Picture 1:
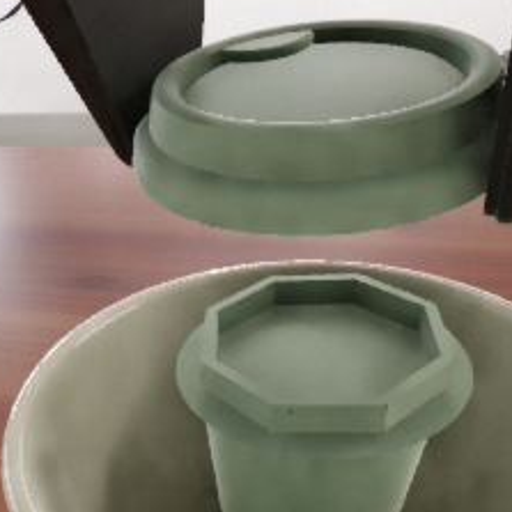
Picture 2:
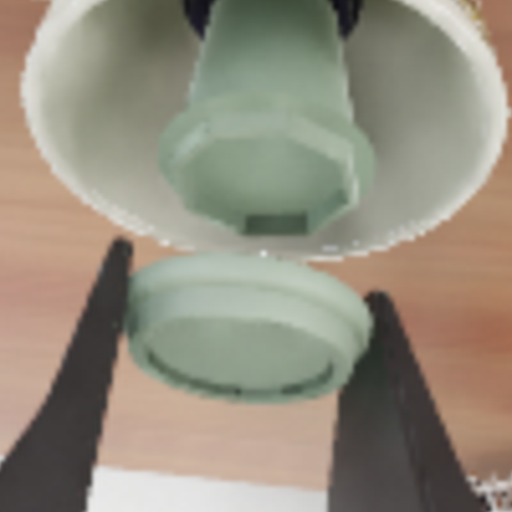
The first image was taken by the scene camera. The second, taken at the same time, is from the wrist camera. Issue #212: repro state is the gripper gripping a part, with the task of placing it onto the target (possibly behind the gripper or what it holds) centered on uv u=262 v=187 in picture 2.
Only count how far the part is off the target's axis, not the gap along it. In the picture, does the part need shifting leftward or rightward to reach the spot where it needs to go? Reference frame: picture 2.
It needs shifting rightward.
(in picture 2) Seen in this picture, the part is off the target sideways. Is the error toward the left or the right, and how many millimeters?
Toward the left, 2 mm
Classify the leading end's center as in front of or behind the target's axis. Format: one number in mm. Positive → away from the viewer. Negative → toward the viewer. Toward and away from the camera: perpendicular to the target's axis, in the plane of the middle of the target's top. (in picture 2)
1
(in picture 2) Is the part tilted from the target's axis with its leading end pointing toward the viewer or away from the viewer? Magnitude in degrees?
4.0° toward
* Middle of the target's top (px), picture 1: (319, 330)
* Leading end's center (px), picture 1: (313, 146)
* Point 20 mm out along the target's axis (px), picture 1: (333, 160)
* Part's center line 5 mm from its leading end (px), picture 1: (317, 92)
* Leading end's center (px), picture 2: (241, 313)
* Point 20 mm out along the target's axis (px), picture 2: (256, 302)
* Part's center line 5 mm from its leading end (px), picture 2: (239, 348)
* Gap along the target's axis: 21 mm
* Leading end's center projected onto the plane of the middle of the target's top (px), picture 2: (250, 188)
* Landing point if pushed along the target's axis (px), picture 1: (302, 332)
